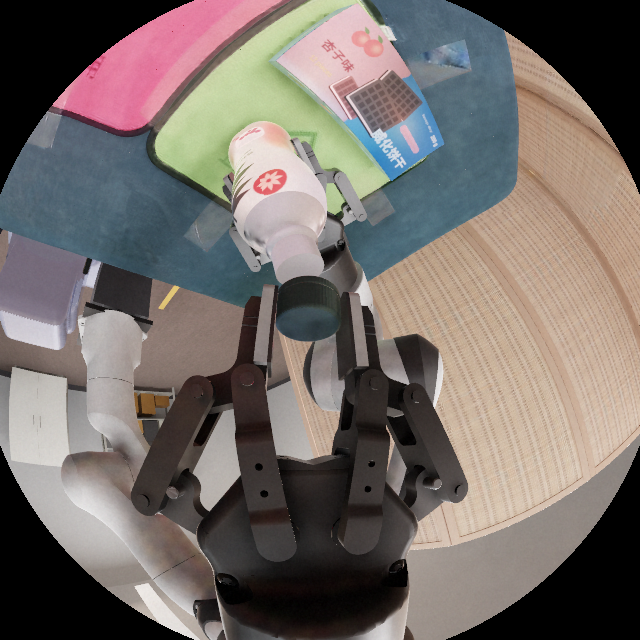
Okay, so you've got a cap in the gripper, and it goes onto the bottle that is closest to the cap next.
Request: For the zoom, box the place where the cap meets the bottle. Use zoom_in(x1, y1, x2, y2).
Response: zoom_in(230, 230, 360, 360)
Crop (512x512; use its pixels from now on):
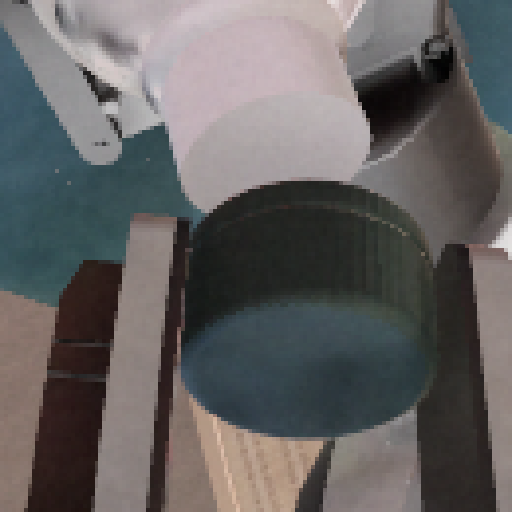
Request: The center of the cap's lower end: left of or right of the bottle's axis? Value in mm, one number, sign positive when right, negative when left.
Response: -0.5
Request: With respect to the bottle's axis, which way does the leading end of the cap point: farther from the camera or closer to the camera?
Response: farther
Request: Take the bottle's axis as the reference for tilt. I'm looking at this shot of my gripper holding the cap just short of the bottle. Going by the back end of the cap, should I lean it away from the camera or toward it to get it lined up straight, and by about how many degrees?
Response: Away from the camera, 11°
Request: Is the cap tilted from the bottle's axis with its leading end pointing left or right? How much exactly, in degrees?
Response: right, 13 degrees
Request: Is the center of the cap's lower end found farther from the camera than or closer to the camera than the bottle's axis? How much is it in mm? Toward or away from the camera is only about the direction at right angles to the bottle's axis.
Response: farther, 0.3 mm
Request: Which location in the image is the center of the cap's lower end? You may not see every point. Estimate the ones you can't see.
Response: (307, 265)
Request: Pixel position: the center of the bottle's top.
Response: (277, 161)
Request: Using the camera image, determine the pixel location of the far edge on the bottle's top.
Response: (294, 213)
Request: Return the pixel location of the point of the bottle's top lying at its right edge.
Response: (371, 131)
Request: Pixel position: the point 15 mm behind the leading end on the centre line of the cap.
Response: (308, 362)
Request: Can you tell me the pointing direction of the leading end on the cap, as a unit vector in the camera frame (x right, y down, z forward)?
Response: [-0.04, -0.82, 0.57]
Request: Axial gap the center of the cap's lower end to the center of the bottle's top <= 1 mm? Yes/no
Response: no
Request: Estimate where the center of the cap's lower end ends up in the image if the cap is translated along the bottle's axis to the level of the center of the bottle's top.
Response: (274, 164)
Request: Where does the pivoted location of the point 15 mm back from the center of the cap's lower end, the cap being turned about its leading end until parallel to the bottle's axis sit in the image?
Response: (341, 367)
